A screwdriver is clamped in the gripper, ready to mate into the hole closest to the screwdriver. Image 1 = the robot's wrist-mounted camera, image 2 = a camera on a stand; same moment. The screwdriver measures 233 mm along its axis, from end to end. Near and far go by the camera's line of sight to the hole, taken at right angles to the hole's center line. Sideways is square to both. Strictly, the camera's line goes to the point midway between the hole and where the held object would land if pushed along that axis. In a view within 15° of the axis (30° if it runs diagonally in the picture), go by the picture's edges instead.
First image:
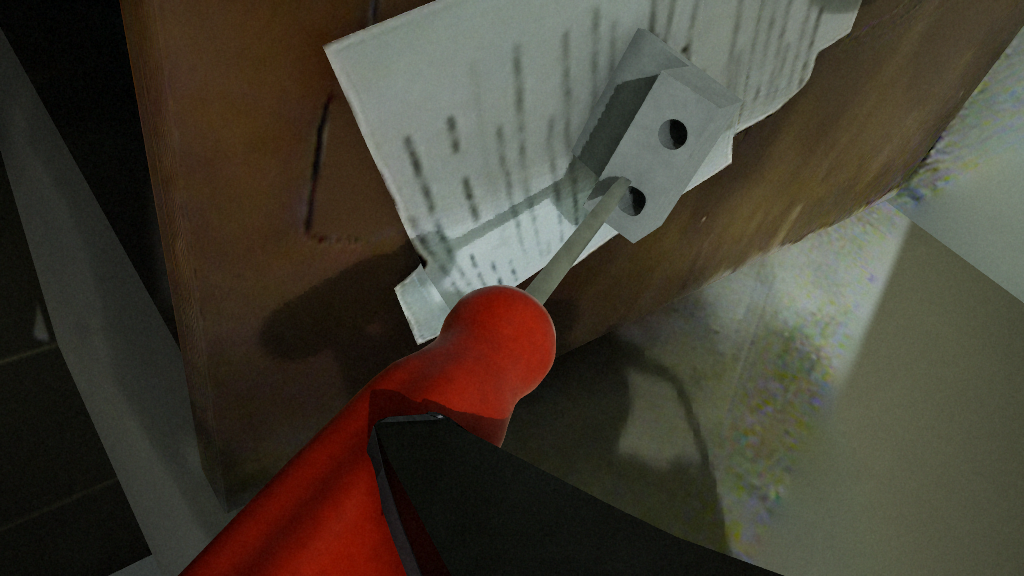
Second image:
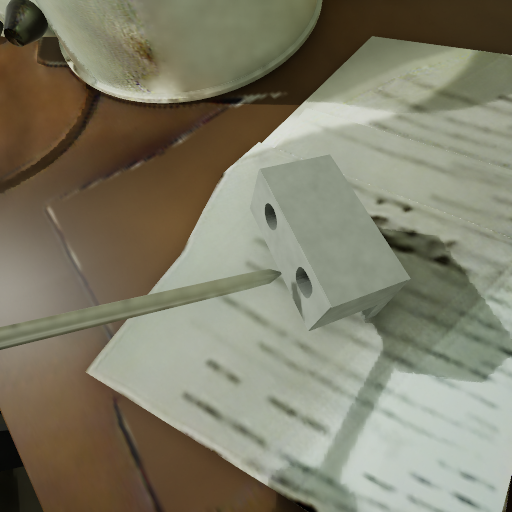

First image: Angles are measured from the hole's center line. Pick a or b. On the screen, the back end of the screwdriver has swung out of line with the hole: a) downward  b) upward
a

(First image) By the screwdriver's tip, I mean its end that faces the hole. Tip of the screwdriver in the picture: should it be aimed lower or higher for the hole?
lower

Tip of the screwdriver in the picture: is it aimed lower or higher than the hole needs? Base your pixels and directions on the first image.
higher

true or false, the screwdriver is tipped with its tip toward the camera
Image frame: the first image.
false

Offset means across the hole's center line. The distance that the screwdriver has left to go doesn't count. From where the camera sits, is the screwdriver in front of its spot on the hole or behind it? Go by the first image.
in front

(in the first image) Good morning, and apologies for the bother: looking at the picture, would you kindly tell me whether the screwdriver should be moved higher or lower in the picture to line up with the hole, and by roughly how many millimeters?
Lower, by 8 mm

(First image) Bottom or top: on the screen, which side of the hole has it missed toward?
top
